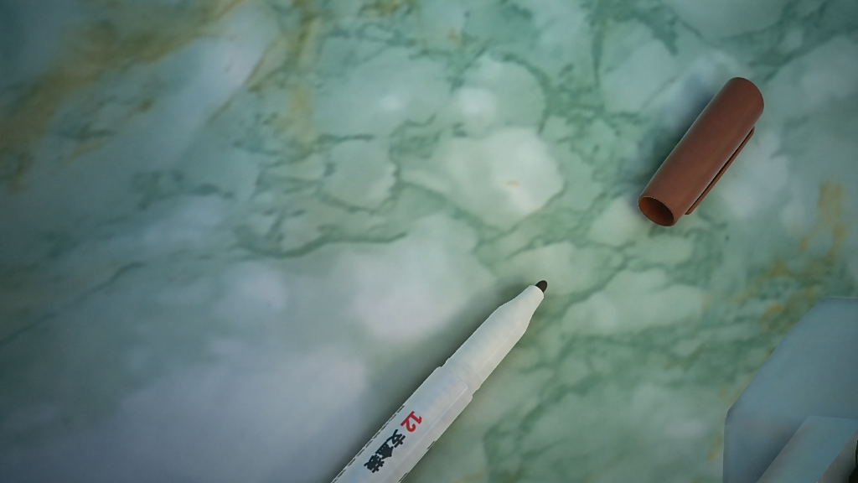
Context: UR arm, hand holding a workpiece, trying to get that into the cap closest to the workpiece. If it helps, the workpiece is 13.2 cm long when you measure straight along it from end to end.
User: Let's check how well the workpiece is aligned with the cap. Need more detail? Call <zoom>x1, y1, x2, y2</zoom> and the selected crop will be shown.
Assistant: <zoom>430, 110, 730, 410</zoom>
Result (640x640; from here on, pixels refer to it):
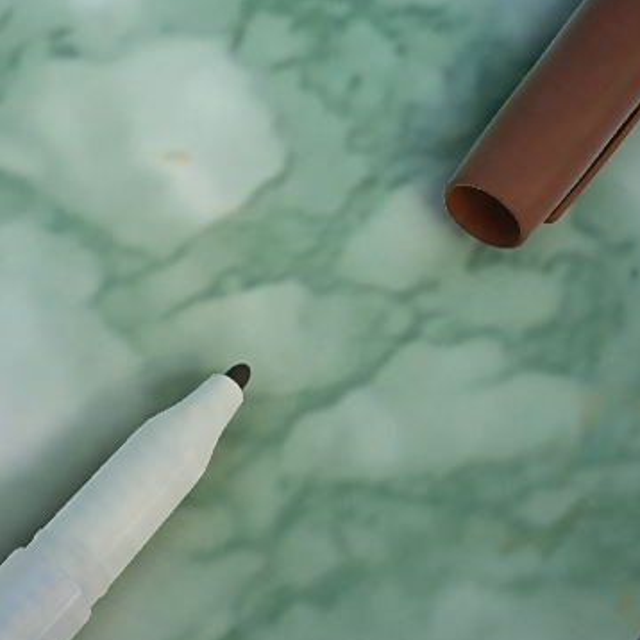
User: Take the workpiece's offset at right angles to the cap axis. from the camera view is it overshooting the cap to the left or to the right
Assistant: to the left
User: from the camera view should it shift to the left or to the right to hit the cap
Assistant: to the right
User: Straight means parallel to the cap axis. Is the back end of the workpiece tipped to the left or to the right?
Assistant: left
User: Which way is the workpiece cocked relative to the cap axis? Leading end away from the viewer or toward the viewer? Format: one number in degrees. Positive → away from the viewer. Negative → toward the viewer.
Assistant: 4.1
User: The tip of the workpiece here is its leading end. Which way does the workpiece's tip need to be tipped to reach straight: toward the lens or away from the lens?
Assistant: Toward the lens, by 4.1°.
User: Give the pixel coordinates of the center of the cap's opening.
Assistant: (483, 216)
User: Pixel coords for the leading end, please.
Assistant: (247, 365)
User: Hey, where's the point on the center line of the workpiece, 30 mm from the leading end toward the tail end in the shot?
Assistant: (69, 564)
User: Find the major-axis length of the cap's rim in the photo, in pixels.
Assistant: 85 px
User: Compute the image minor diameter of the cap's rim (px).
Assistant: 43 px
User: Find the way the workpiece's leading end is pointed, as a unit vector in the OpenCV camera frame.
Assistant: [0.64, -0.65, 0.41]
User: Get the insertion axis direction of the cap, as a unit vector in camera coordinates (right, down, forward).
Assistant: [0.62, -0.70, 0.35]
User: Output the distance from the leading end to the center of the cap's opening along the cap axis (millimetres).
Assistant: 31.8 mm
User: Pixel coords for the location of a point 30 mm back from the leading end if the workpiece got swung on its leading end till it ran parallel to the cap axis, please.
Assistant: (76, 578)
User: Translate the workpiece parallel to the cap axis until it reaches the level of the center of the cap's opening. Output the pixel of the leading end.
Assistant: (412, 160)
